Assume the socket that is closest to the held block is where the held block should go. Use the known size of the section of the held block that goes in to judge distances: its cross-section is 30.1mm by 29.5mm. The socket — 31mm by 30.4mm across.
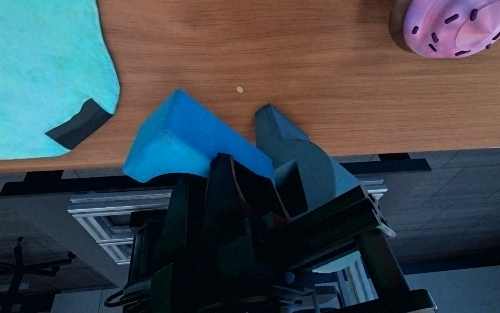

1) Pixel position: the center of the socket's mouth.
x=277, y=194
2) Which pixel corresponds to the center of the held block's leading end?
x=253, y=195
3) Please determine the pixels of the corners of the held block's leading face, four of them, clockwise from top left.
x=232, y=186, x=273, y=159, x=279, y=206, x=232, y=233
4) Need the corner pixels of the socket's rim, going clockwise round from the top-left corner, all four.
x=252, y=181, x=295, y=158, x=308, y=210, x=259, y=231
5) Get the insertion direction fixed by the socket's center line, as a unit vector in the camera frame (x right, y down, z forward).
[0.65, 0.39, 0.65]
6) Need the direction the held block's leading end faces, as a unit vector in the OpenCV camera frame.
[0.67, 0.54, 0.51]
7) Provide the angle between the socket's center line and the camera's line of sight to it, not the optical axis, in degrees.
41°
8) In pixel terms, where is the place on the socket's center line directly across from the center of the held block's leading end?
x=258, y=184
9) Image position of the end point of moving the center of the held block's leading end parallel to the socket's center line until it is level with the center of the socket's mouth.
x=272, y=204
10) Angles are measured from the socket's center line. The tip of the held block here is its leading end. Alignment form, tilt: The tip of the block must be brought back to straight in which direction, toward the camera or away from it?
The tip must be brought back 9° away from the camera.
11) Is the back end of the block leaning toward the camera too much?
No
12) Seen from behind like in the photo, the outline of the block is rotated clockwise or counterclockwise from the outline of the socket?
counterclockwise
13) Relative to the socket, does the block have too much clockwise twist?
No.
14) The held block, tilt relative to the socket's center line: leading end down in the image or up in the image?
down
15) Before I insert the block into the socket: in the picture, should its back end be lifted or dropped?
Dropped
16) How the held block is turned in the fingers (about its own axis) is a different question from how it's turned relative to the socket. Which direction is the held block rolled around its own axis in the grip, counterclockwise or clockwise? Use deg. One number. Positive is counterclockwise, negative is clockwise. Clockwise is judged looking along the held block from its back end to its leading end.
0
